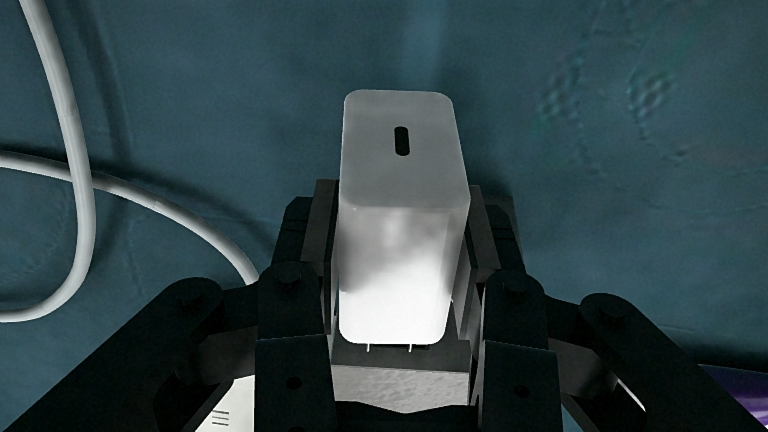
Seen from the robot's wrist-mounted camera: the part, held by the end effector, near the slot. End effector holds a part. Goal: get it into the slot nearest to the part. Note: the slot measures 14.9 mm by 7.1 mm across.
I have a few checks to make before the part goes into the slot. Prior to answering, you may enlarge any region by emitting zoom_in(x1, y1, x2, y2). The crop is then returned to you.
zoom_in(250, 220, 460, 430)
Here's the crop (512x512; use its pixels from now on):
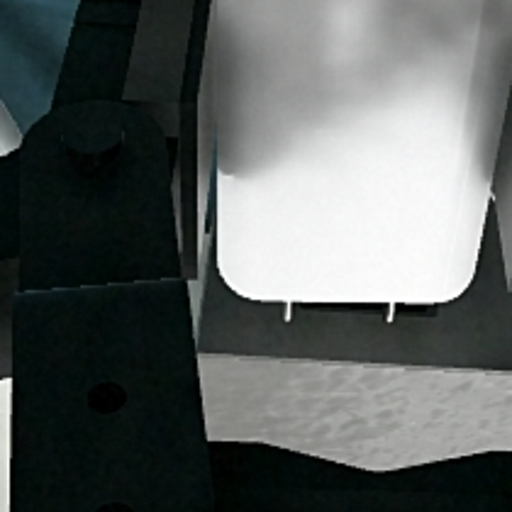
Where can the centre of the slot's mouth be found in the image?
(369, 286)
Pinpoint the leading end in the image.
(337, 302)
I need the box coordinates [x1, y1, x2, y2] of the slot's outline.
[309, 260, 427, 313]
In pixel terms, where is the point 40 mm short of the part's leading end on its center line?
(357, 81)
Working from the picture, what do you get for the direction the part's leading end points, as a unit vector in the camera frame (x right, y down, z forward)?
[-0.05, 0.74, 0.67]
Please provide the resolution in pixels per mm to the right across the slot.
7.8
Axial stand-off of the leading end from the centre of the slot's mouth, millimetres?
1.6 mm
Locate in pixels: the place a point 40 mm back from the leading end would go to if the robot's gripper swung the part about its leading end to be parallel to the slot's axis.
(350, 81)
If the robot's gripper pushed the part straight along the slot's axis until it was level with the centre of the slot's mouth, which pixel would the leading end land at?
(336, 309)
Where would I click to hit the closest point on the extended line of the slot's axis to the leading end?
(369, 279)
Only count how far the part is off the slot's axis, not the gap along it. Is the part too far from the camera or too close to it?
Too close to the camera, by 4.0 mm.
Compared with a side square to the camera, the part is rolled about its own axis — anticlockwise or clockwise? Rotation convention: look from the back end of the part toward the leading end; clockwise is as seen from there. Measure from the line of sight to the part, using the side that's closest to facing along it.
anticlockwise
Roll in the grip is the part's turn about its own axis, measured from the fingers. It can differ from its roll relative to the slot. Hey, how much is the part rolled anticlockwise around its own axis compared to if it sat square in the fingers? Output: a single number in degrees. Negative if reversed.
2
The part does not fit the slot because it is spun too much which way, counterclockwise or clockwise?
counterclockwise
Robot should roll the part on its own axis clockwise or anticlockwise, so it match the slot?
clockwise
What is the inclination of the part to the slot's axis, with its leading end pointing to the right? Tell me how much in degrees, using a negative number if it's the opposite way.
-1
